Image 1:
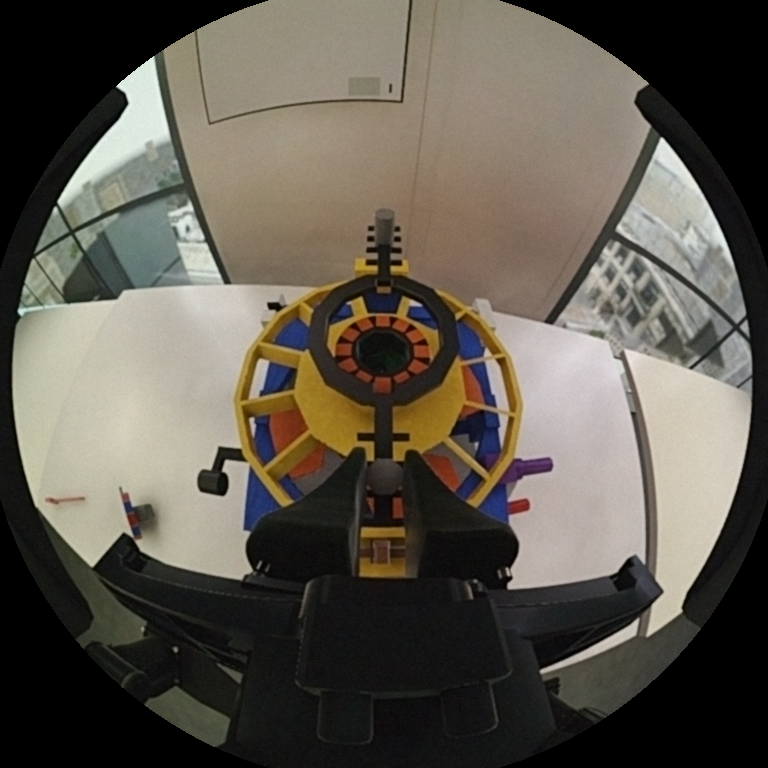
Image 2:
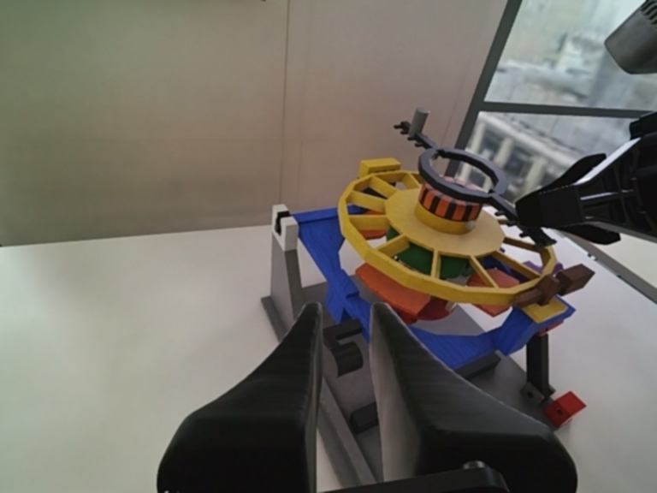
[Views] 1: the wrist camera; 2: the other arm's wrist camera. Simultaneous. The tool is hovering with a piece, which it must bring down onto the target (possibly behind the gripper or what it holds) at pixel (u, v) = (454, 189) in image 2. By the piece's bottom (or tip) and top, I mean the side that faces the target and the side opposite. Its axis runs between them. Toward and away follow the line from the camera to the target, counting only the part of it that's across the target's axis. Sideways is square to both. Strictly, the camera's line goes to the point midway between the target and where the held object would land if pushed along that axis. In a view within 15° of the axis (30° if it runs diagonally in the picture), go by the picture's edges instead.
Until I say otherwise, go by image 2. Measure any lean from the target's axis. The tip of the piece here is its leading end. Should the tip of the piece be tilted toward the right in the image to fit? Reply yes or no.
yes
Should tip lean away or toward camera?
toward
